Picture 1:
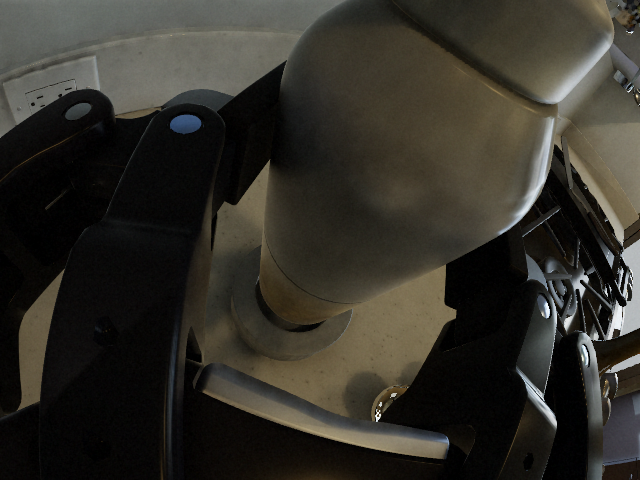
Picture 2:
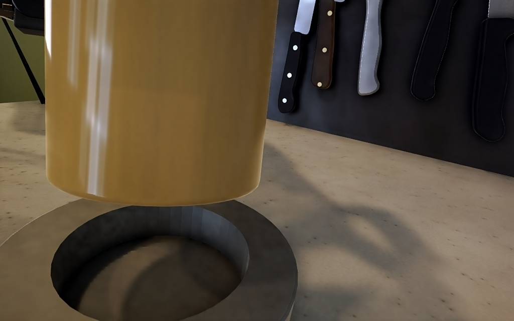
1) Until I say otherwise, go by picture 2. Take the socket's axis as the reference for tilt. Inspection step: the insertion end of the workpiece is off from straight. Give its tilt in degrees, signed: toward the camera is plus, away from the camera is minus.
11°
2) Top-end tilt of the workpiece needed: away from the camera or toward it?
The top end needs tilting 11° toward the camera.
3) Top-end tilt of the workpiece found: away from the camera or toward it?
The top end is tilted 11° away from the camera.
